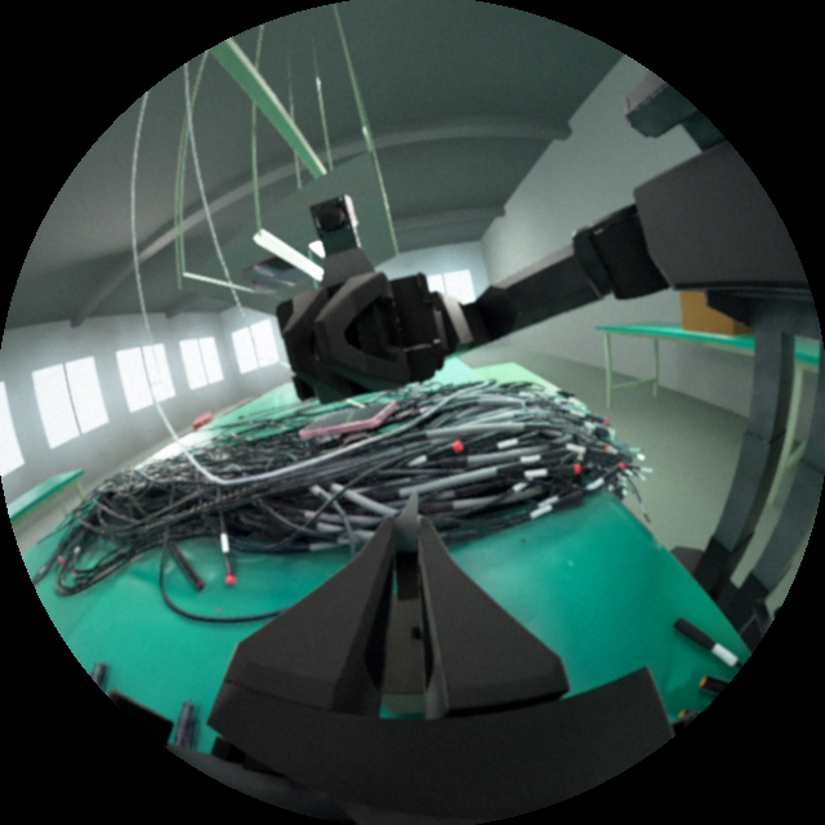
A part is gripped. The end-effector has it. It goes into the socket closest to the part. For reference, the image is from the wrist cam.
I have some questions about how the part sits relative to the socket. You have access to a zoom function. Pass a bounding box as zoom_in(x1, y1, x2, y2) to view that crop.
zoom_in(330, 540, 480, 690)
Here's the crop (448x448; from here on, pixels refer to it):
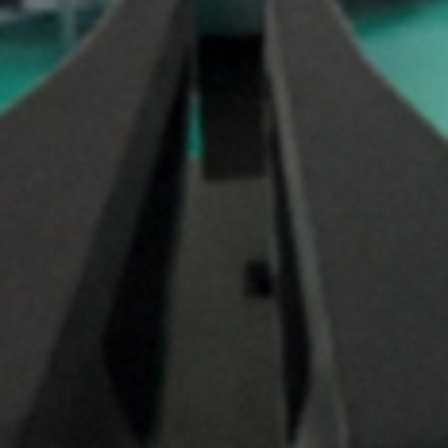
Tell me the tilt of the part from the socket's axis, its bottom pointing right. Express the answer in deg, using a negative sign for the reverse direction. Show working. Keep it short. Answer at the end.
Bottom at [235, 173]
30 mm back along its center line: [232, 48]
If it were straight, that would be at [188, 43]
The difference has a component of 39.8 px right
At about 7.65 px/mm, that's 39.8 / 7.65 = 5.2 mm
Its rear end leans asin(5.2 / 30) = 10° that way, so its bottom points left
Answer: -10
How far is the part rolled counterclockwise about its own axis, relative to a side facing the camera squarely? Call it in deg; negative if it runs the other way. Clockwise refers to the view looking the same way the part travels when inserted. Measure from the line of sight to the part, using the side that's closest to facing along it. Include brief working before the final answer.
Across its bottom, its midline runs from [201, 176] to [269, 170]
Square to the camera, that would run from [201, 174] to [270, 172]
So it's rolled about 5° counterclockwise
Answer: 5
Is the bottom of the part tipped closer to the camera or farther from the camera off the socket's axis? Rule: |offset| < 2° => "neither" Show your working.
If it were straight, the part would be seen about 39° from end-on
It's seen about 34° from end-on
Its rear end leans 39 - 34 = 5° closer to the camera, so its bottom points farther from the camera
Answer: farther
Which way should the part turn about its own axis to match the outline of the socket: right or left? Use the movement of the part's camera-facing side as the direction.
left
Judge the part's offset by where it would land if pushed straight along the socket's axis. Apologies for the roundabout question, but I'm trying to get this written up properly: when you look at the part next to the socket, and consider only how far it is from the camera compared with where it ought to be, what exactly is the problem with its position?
It's too far from the camera
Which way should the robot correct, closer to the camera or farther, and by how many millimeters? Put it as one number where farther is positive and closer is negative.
-7.4 mm
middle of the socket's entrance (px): [287, 276]
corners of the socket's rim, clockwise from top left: [244, 261], [330, 252], [332, 291], [243, 299]
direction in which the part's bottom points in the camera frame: [0.00, 0.95, 0.32]
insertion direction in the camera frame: [0.20, 0.94, 0.27]
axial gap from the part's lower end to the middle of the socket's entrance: 22.9 mm
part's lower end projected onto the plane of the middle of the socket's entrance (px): [263, 247]
